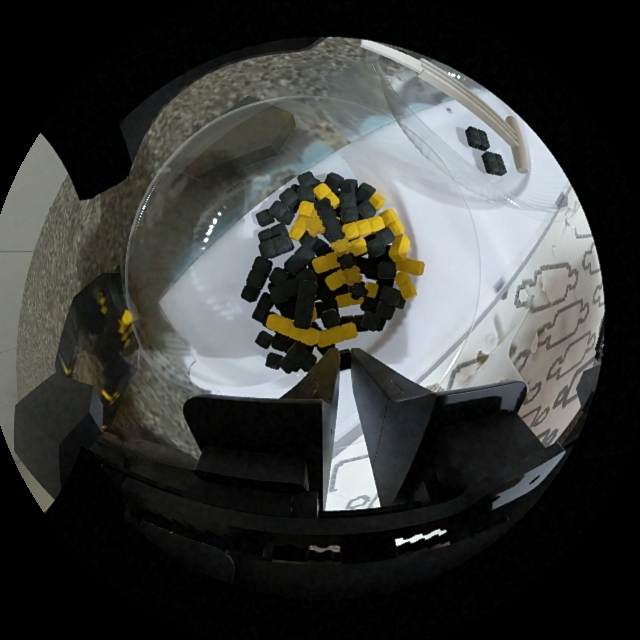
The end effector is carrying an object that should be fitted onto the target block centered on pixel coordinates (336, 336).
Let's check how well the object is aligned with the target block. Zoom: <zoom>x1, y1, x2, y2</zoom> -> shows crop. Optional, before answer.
<zoom>300, 300, 400, 400</zoom>
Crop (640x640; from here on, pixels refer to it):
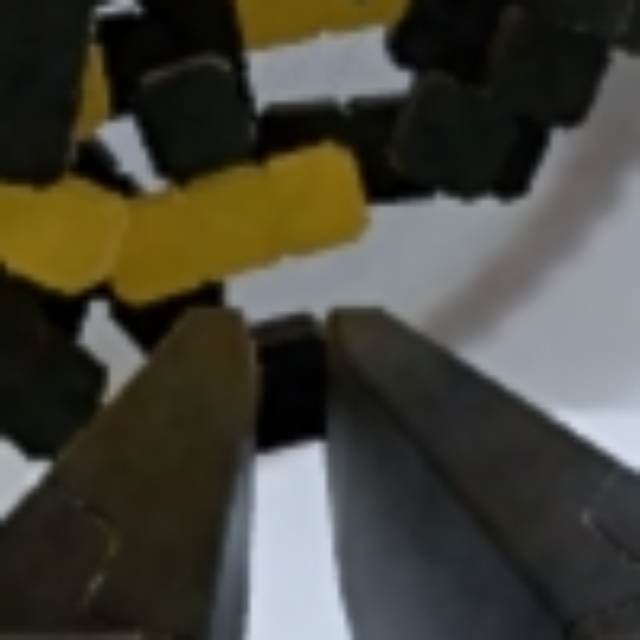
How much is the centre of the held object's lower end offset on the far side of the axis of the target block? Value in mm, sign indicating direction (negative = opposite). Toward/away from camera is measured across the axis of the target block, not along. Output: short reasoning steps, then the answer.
Leading end at x=280, y=369, target block at x=235, y=232
Gap along the axis ≈ 3.5 mm
Pushed straight on, it lands at x=278, y=355
Its miss has a component of 127.4 px further from the camera
Scale that way ≈ 12.06 px/mm
Offset = 127.4 / 12.06 = 10.6 mm
Answer: +10.6
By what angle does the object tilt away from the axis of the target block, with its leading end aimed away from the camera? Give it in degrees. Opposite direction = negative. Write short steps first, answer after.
Leading end at x=280, y=369
10 mm back along its center line: x=292, y=410
If it were straight, that would be at x=286, y=412
The difference has a component of 1.3 px nearer to the camera
At about 12.99 px/mm, that's 1.3 / 12.99 = 0.1 mm
Its rear end leans asin(0.1 / 10) = 1° that way, so its leading end points further from the camera
Answer: +1
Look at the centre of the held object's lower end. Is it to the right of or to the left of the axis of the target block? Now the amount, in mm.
right, 2.4 mm
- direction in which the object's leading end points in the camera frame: [0.01, -0.14, 0.99]
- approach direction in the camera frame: [0.06, -0.16, 0.99]
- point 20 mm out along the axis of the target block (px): x=239, y=300
